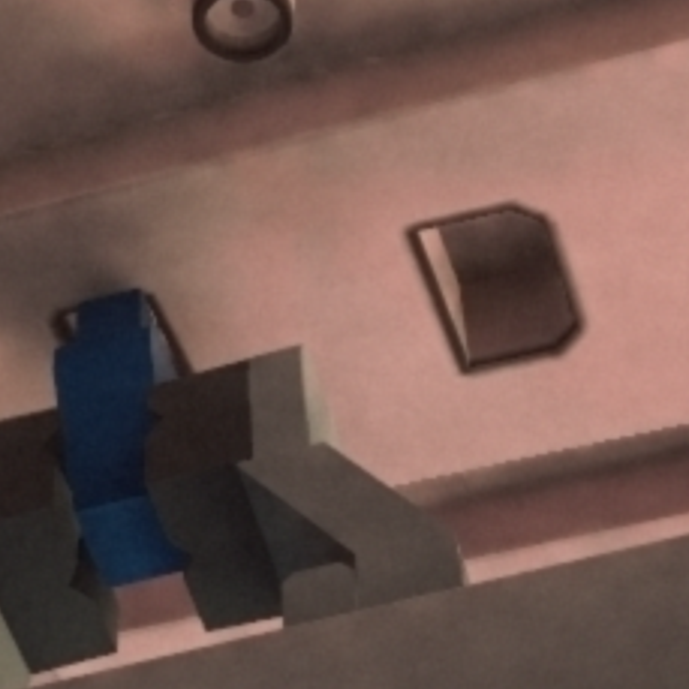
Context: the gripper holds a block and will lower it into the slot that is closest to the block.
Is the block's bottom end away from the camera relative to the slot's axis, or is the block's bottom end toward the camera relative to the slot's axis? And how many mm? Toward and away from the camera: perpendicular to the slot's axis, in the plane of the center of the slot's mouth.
Toward, 4.1 mm

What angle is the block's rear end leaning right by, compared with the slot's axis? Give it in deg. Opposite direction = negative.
0

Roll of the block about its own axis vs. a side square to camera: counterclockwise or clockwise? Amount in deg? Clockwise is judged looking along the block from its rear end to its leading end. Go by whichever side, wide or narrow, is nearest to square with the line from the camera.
Counterclockwise, 20°

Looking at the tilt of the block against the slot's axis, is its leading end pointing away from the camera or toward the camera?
Away

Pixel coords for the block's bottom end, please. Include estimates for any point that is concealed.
(139, 365)

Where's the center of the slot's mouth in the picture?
(138, 374)

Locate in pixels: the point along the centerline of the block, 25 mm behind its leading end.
(137, 532)

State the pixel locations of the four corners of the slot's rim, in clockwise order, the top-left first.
(60, 317), (143, 297), (212, 427), (134, 445)

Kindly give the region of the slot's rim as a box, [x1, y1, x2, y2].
[60, 297, 212, 445]

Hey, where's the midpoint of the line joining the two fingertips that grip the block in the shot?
(134, 439)

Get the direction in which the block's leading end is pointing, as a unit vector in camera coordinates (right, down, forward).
[-0.04, -0.61, 0.79]

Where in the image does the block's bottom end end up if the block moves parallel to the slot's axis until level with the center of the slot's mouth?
(139, 346)

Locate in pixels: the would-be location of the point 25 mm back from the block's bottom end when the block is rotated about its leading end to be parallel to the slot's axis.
(134, 570)
